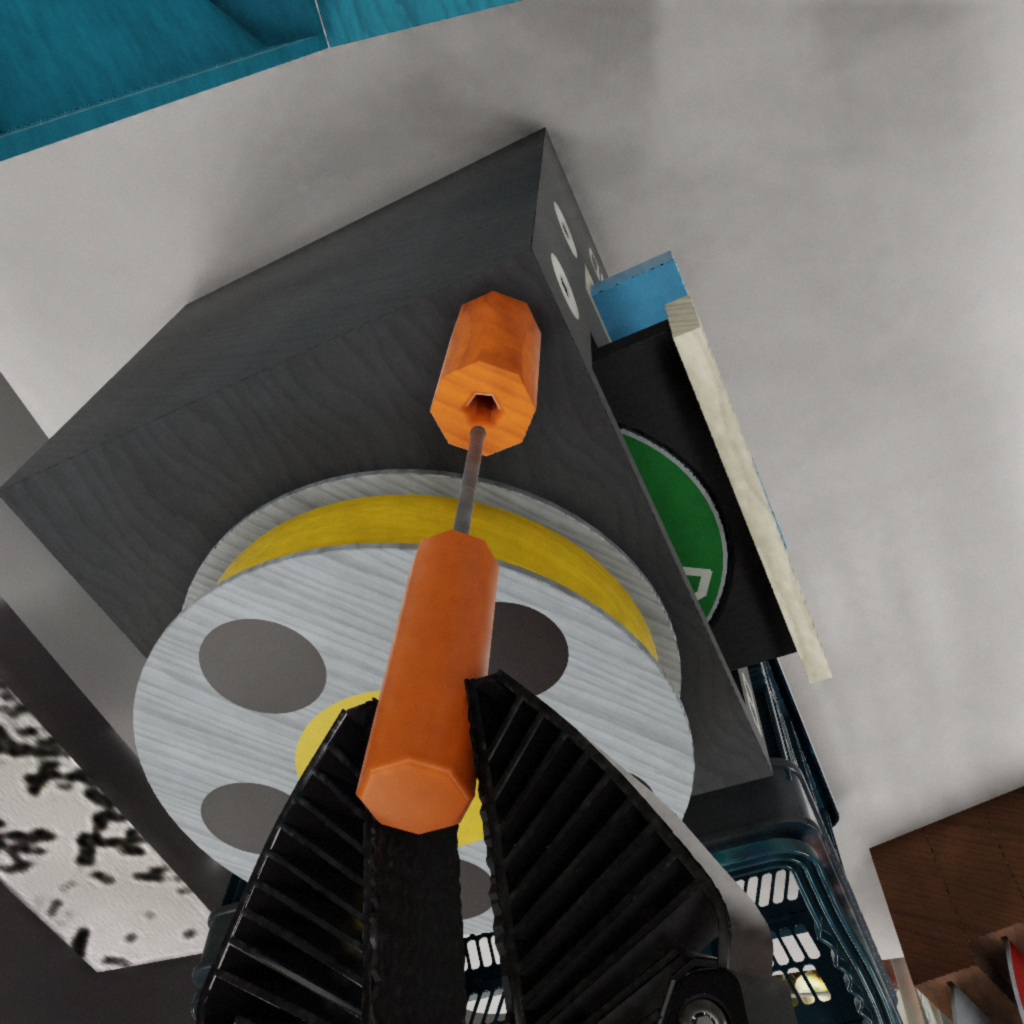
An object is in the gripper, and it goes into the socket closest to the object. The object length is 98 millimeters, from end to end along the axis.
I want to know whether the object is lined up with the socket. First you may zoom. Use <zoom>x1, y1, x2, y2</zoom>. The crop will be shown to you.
<zoom>410, 360, 590, 540</zoom>
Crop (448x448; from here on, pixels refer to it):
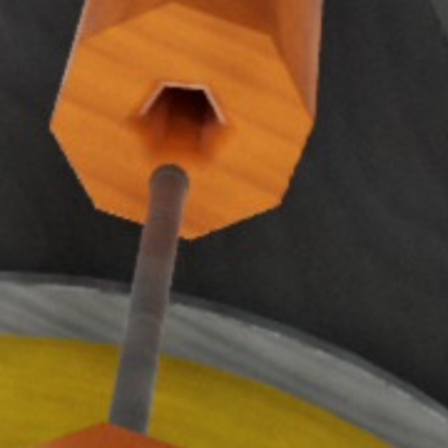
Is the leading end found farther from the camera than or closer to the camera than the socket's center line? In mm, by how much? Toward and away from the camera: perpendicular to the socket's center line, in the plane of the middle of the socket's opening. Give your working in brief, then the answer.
Leading end at (170, 174), socket at (180, 124)
Gap along the axis ≈ 6.6 mm
Pushed straight in, it lands at (177, 139)
Its miss has a component of 15.1 px farther from the camera
Scale that way ≈ 9.98 px/mm
Offset = 15.1 / 9.98 = 1.5 mm
So: farther, 1.5 mm
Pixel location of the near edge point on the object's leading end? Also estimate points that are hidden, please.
(174, 156)
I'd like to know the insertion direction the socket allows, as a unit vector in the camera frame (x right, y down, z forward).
[0.05, -0.55, 0.83]
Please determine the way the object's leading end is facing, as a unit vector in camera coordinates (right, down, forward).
[0.05, -0.55, 0.83]
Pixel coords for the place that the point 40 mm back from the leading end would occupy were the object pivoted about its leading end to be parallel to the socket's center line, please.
(124, 436)
